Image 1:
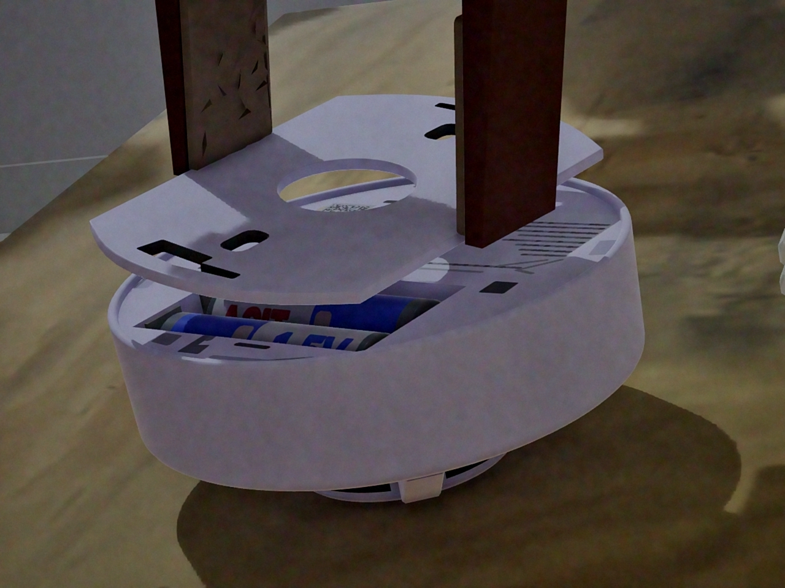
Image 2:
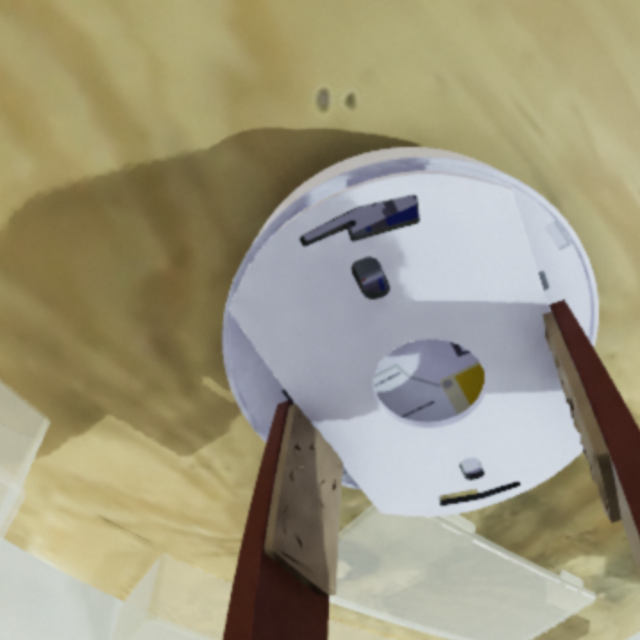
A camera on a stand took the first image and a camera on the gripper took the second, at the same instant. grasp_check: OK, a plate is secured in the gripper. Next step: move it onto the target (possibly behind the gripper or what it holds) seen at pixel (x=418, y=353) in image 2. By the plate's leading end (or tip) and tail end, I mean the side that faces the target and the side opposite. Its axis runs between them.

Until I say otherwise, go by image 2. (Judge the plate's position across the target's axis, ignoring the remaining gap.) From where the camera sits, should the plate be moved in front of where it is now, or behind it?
behind
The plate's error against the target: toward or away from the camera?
Toward
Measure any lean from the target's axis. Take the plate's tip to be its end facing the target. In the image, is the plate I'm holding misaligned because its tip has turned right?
Yes
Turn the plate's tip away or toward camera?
away
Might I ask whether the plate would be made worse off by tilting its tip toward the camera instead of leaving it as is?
Yes
